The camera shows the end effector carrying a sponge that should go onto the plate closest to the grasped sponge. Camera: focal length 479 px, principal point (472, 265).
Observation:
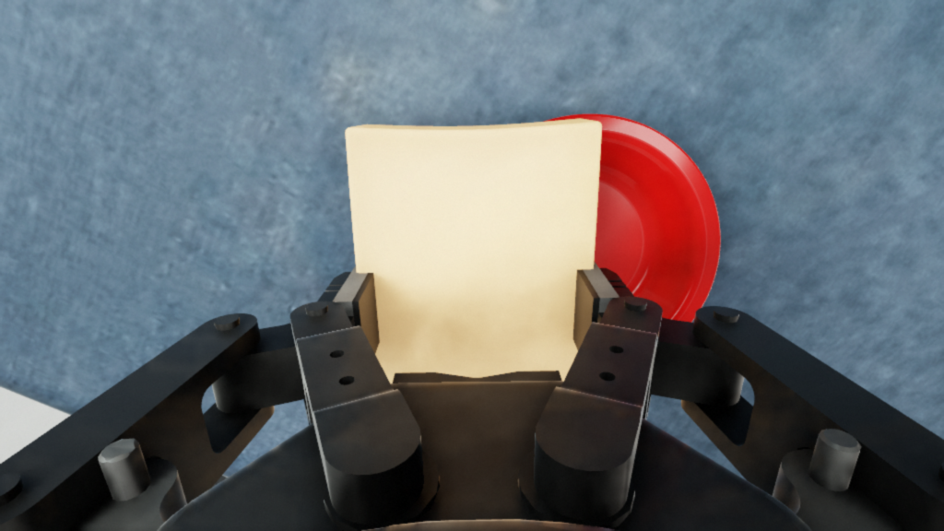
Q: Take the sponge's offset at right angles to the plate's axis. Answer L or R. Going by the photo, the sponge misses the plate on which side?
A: L
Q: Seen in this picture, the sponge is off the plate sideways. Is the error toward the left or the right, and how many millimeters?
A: Toward the left, 35.4 mm
